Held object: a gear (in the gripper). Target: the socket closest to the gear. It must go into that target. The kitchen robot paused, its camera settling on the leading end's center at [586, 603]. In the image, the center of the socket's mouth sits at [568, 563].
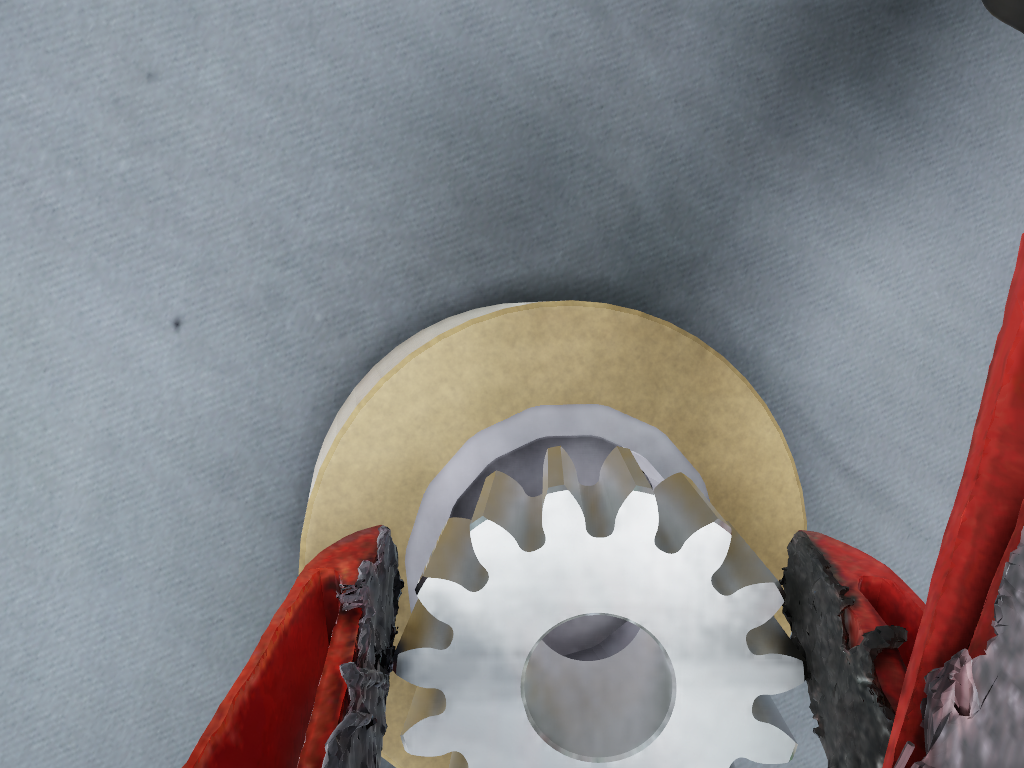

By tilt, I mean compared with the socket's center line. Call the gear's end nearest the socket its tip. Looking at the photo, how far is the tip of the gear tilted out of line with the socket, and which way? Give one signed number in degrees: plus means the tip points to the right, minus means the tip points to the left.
13°
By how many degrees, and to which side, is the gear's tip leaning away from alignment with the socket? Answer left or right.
13 degrees, right
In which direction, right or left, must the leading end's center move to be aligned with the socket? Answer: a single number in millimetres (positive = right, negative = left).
5
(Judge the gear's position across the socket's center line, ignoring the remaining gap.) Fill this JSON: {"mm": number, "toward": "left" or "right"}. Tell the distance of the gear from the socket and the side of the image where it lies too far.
{"mm": 5, "toward": "left"}
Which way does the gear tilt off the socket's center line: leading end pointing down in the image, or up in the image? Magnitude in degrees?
0°
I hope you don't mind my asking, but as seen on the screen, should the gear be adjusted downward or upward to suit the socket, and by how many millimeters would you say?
Downward, 3 mm
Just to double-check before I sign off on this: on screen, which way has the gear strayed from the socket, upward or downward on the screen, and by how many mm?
Upward, 3 mm
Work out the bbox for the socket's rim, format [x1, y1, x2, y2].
[438, 435, 690, 690]
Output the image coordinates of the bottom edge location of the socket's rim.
[567, 690]
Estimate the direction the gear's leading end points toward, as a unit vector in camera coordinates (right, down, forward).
[0.04, -0.09, 1.00]
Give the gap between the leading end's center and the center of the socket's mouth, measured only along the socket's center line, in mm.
29 mm
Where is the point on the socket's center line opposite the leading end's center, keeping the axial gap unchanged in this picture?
[622, 625]
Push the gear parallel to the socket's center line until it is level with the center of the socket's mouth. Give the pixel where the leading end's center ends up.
[538, 545]
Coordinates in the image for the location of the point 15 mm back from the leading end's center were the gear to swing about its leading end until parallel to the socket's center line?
[622, 646]
